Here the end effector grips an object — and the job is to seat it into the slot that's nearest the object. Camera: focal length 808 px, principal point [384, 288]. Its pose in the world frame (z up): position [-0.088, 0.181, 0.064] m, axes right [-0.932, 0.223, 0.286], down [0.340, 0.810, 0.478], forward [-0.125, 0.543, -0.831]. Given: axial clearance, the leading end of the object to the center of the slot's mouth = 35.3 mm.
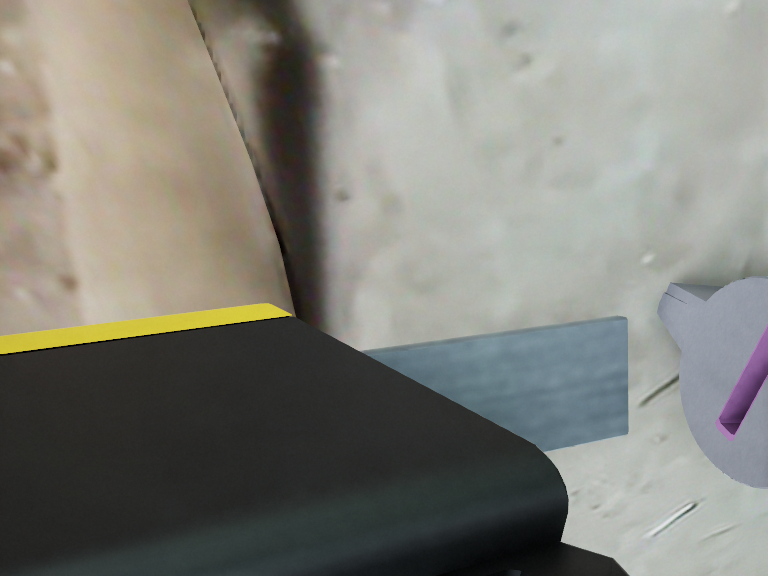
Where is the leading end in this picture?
[624, 375]
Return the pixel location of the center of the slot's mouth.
[751, 380]
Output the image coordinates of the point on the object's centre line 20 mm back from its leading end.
[540, 389]
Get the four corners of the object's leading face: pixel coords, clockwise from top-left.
[618, 314], [629, 316], [630, 435], [619, 431]
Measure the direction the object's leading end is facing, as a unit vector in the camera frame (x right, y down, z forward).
[0.91, -0.10, 0.40]
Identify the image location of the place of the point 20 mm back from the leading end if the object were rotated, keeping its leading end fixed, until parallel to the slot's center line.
[537, 372]
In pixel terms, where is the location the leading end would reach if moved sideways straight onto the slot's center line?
[616, 377]
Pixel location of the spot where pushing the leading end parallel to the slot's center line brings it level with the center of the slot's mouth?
[760, 378]
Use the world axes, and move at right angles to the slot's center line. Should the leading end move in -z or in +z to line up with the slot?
-z
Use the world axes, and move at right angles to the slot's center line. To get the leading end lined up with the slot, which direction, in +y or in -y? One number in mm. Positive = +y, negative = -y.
1.7
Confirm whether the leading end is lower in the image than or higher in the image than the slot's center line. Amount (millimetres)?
0.5 mm higher
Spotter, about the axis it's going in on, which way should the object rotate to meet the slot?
Clockwise
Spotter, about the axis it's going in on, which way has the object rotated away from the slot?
Counterclockwise
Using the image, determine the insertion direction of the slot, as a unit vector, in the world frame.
[-0.89, 0.45, 0.00]
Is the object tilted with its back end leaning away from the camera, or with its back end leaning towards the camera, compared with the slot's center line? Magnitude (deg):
2 degrees towards
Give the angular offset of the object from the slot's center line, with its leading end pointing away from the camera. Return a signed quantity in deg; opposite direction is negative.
2
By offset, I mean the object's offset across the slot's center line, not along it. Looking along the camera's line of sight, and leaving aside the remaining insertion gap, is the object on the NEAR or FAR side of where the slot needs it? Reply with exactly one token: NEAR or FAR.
NEAR
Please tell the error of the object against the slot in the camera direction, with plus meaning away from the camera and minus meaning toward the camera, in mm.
-2.6 mm
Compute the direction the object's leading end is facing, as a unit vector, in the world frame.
[-0.93, 0.34, -0.12]
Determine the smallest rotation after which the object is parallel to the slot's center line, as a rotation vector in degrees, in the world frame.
[3, 6, -6]
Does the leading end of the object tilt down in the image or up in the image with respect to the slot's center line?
up
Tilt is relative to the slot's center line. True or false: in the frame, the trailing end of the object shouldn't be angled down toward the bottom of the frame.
True
